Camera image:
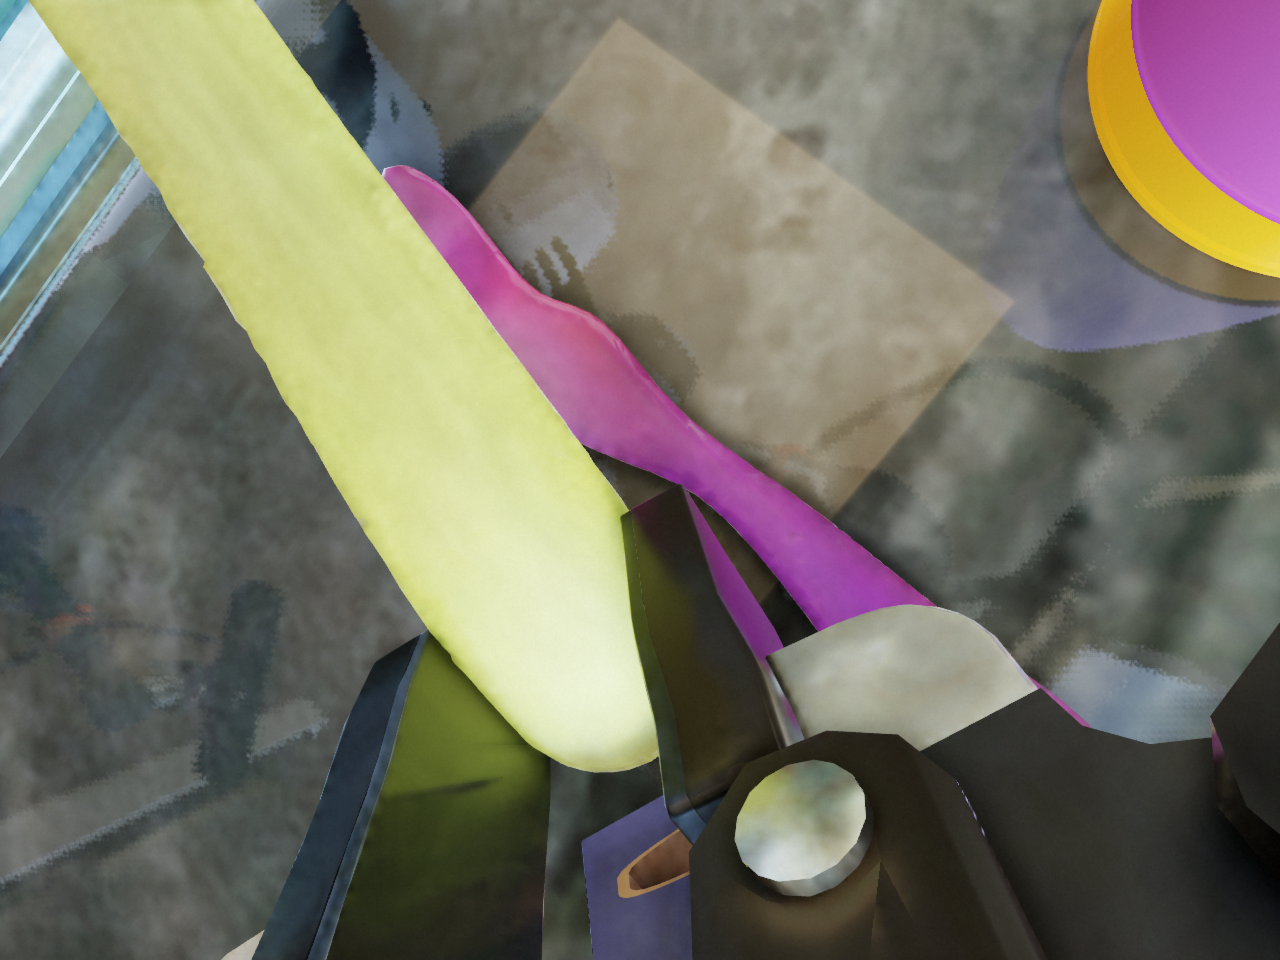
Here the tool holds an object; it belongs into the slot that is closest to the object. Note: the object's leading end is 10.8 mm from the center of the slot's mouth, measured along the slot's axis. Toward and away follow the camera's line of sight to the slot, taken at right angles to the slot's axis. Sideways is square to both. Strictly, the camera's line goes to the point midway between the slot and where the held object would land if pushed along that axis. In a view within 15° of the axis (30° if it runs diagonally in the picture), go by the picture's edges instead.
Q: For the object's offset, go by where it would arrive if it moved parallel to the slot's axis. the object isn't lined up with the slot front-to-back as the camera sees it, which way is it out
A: back, away from the camera
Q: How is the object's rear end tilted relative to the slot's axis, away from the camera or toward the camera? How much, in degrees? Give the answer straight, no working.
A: Away, 1°
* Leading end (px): (659, 751)
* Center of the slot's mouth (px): (721, 829)
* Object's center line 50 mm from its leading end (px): (377, 362)
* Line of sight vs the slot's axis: 43°
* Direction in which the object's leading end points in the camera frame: [0.49, 0.79, 0.36]
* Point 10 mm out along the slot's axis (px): (680, 771)
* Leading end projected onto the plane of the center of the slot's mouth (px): (704, 812)
